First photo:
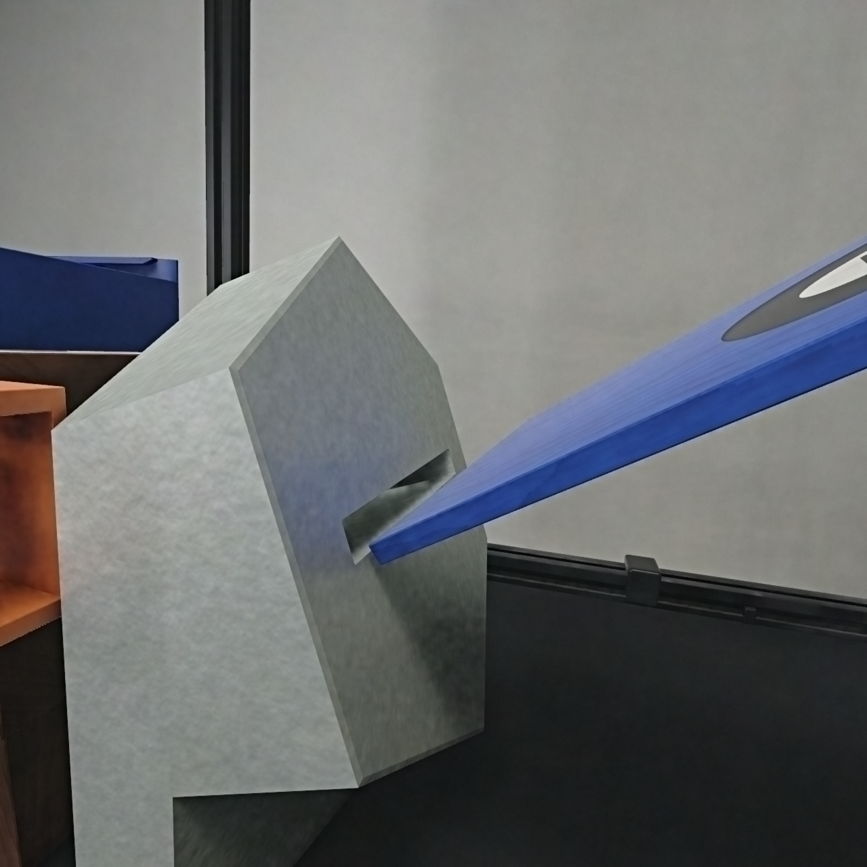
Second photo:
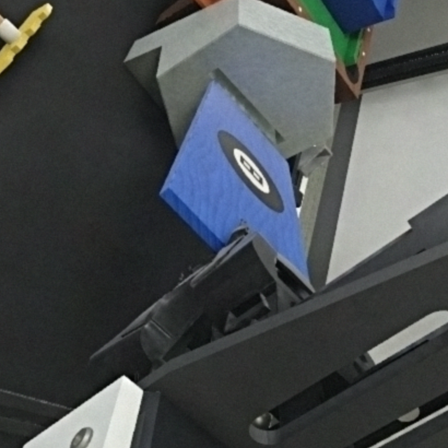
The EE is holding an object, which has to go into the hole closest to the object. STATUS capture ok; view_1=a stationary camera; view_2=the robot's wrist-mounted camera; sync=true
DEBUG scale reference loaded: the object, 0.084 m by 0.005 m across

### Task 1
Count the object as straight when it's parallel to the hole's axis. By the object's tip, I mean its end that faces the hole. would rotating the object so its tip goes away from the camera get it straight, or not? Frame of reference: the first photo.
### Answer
no

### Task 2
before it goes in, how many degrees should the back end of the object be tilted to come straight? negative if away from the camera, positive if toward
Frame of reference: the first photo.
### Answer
-25°

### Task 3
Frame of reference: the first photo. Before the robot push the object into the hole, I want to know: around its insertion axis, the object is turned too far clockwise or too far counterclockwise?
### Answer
Too far counterclockwise

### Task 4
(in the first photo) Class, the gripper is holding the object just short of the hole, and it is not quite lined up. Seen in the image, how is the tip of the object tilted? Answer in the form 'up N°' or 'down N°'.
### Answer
down 10°
